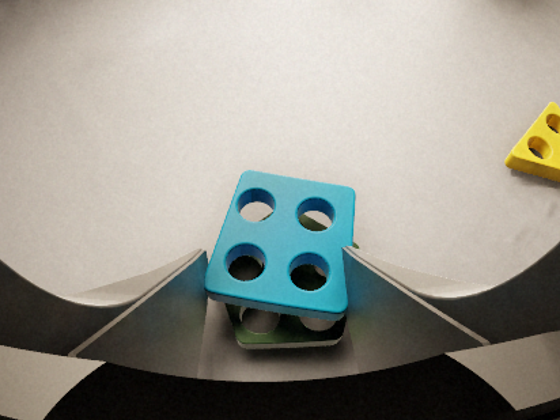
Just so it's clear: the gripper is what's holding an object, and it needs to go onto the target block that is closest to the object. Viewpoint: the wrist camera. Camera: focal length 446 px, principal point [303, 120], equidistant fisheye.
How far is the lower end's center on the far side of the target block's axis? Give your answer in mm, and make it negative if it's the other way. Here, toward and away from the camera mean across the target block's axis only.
+7.8

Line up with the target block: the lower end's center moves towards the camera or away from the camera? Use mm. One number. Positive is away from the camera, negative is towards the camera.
-7.8

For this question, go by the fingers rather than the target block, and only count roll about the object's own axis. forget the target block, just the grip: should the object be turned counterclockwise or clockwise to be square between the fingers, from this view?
counterclockwise

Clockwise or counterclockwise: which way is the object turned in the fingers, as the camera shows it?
clockwise

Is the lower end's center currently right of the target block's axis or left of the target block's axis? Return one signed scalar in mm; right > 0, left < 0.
-1.5

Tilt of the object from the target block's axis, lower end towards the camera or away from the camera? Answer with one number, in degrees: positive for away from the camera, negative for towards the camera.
-1
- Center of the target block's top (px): [287, 275]
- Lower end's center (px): [285, 247]
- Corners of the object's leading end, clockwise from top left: [236, 180], [356, 199], [343, 322], [204, 299]
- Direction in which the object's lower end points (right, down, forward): [-0.05, 0.66, 0.75]
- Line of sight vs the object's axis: 25°
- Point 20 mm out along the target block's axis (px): [289, 251]
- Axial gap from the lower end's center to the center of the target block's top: 5.6 mm
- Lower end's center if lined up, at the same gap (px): [287, 269]
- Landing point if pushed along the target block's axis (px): [284, 254]
